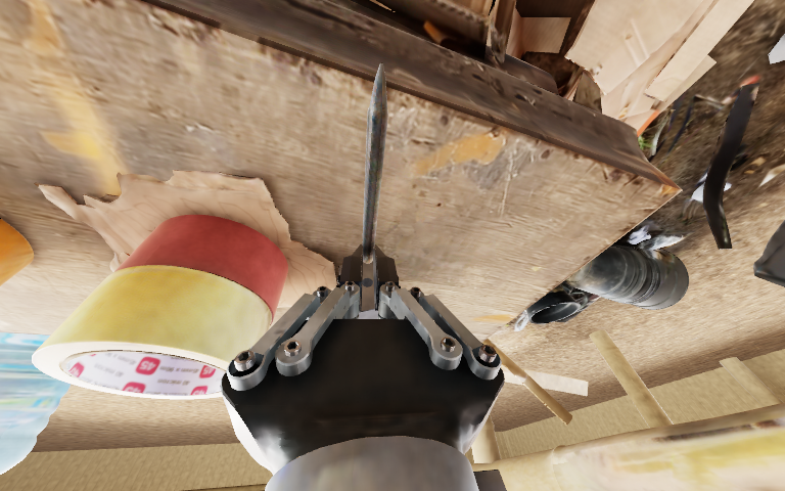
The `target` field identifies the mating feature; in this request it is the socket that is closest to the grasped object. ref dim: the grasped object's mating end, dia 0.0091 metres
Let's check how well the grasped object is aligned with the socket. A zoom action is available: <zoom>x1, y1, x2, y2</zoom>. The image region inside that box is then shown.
<zoom>320, 210, 430, 320</zoom>
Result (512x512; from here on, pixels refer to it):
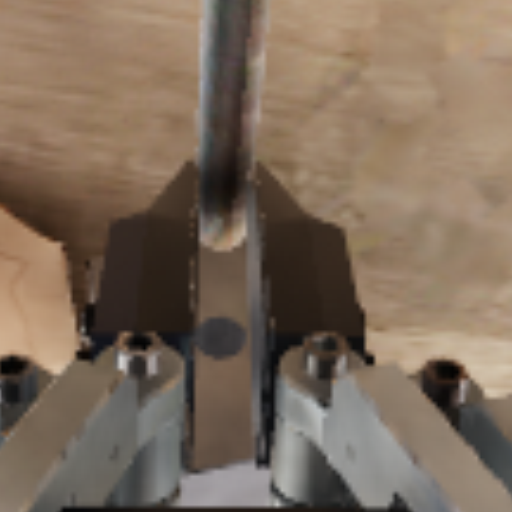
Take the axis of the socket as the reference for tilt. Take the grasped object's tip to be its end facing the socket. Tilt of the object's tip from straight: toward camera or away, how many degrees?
Away, 8°
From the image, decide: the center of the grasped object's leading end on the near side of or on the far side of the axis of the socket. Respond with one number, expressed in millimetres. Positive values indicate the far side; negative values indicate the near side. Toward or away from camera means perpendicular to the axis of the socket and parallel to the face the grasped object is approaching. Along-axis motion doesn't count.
1.7
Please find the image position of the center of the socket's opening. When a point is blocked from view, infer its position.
(220,337)
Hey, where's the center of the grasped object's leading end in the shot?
(220,232)
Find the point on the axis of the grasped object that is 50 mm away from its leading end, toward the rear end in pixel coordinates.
(235,31)
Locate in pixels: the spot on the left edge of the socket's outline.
(194,335)
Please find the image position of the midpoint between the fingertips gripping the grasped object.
(223,171)
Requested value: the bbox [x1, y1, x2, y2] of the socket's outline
[194, 316, 246, 358]
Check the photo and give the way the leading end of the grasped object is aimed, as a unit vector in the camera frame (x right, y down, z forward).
[-0.12, 0.61, 0.79]
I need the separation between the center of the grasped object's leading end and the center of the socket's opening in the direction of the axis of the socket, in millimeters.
28.2 mm
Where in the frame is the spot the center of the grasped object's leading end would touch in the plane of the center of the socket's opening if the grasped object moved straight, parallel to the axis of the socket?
(212,329)
